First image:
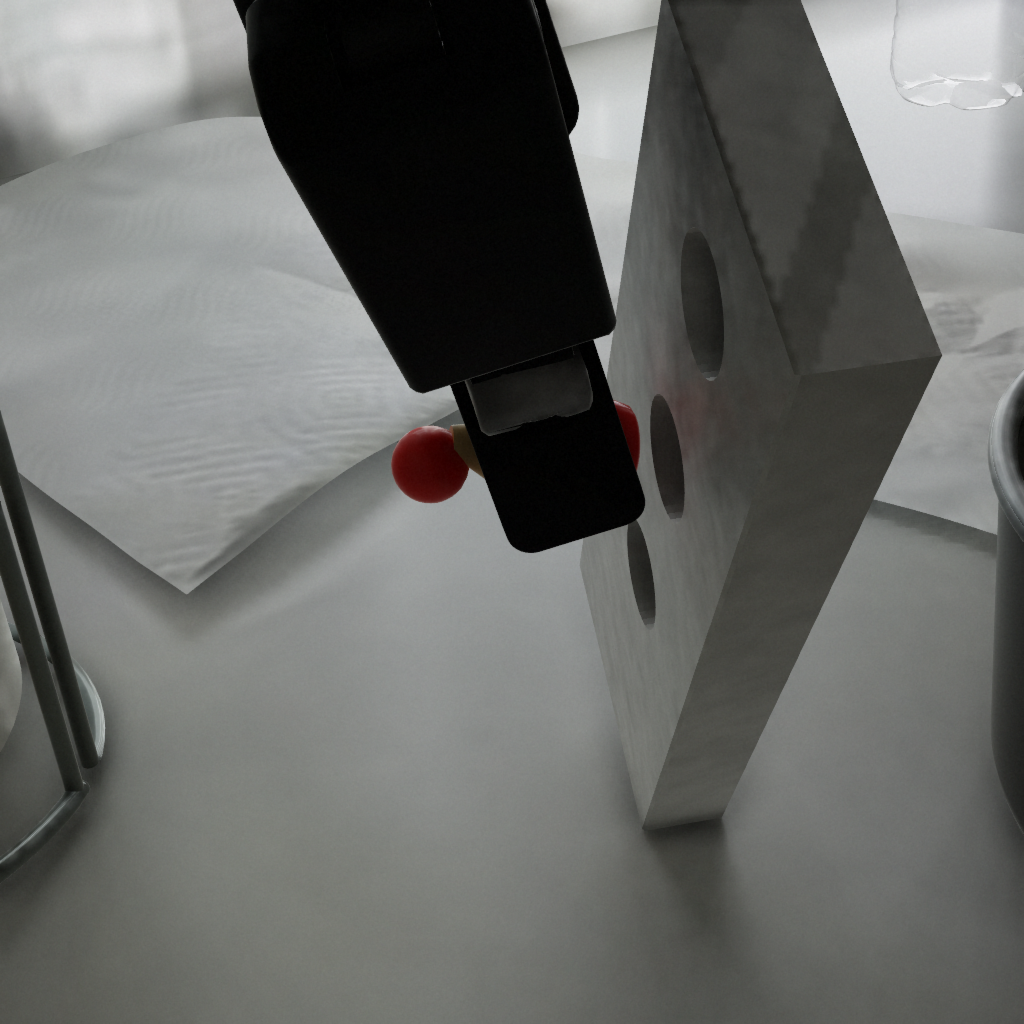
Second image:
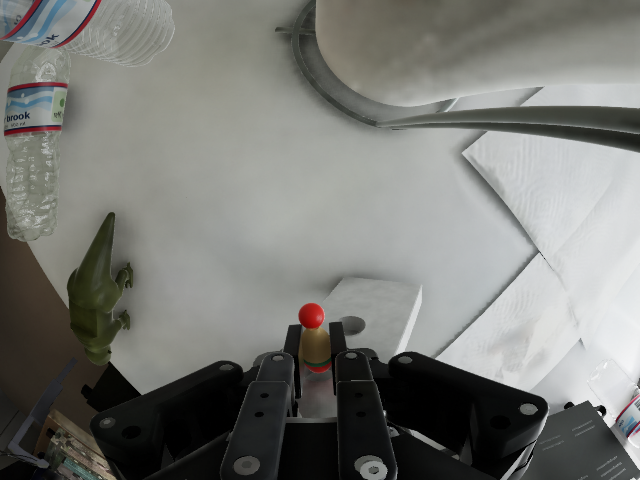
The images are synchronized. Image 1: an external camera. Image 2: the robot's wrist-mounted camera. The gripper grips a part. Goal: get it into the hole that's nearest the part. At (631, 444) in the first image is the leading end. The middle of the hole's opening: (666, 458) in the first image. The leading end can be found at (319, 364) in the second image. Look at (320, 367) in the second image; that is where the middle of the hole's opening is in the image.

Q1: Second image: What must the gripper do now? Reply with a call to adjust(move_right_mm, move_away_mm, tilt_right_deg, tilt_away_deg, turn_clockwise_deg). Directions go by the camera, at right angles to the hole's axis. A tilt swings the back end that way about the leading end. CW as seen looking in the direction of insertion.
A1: adjust(0.1, 3.5, 0, 9, 0)
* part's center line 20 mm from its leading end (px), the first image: (507, 445)
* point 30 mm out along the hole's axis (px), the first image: (482, 486)
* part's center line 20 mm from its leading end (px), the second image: (315, 338)
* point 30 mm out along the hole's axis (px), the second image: (312, 323)
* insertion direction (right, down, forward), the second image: [0.12, 0.93, 0.34]
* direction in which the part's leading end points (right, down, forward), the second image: [0.10, 0.87, 0.48]
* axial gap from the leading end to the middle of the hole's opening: 6 mm
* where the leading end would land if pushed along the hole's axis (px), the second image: (320, 372)
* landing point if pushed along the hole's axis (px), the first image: (666, 439)
